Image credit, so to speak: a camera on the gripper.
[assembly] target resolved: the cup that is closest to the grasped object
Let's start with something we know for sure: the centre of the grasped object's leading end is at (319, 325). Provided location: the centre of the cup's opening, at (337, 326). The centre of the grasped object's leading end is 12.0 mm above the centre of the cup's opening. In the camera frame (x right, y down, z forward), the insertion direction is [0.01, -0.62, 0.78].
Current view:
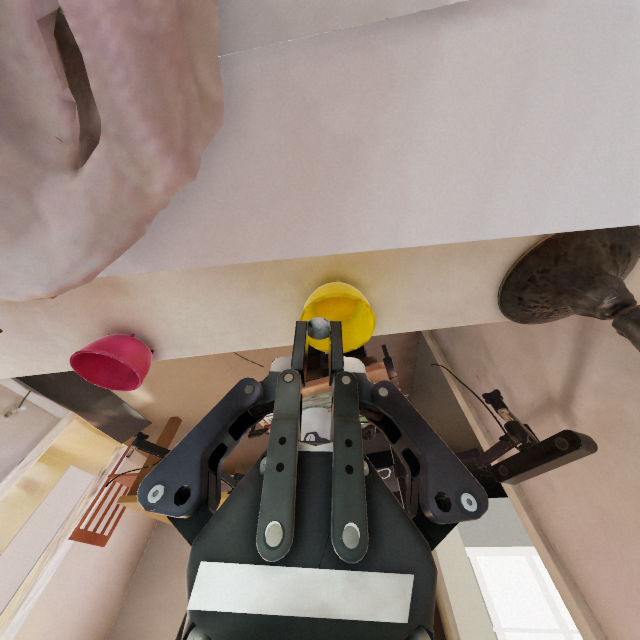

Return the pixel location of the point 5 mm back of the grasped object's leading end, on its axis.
(319, 330)

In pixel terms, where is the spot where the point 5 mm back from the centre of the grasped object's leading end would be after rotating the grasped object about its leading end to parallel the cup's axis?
(319, 330)

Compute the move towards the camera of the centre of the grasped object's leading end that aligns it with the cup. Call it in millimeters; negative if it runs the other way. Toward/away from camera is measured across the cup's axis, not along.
-12

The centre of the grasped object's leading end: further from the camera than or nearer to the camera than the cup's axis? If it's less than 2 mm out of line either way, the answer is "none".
nearer

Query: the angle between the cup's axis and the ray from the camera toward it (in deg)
40.3 degrees

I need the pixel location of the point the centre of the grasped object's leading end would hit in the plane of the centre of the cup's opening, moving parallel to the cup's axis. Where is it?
(319, 314)

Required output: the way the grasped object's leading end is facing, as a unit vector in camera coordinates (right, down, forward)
[0.02, -0.67, 0.74]

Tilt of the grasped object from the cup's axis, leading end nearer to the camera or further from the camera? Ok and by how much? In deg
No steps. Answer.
nearer, 3.6 degrees

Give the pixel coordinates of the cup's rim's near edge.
(337, 296)
